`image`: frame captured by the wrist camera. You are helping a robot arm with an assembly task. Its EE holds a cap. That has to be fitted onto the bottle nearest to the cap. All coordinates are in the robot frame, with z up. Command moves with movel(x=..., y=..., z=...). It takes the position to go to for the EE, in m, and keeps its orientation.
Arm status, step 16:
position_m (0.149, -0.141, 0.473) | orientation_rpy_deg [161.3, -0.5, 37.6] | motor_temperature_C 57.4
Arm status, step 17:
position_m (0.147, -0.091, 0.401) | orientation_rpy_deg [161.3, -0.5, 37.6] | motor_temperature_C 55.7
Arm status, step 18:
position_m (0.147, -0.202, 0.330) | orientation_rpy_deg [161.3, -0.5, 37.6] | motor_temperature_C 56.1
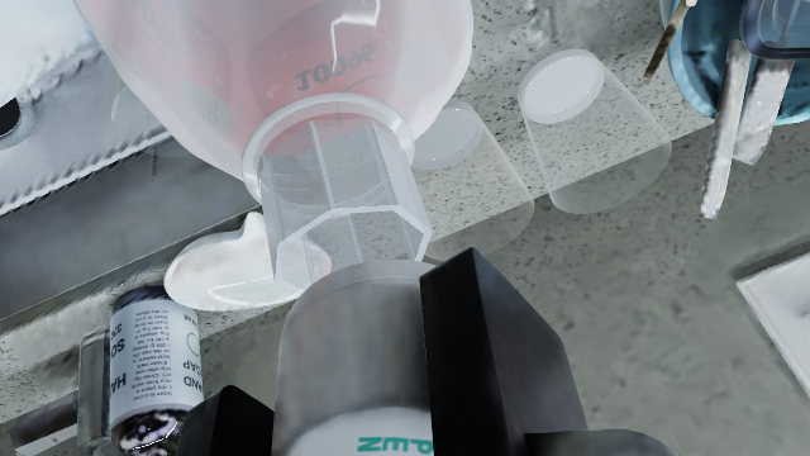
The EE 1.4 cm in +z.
movel(x=0.147, y=-0.202, z=0.344)
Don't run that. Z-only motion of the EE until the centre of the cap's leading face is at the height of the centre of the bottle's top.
movel(x=0.147, y=-0.202, z=0.310)
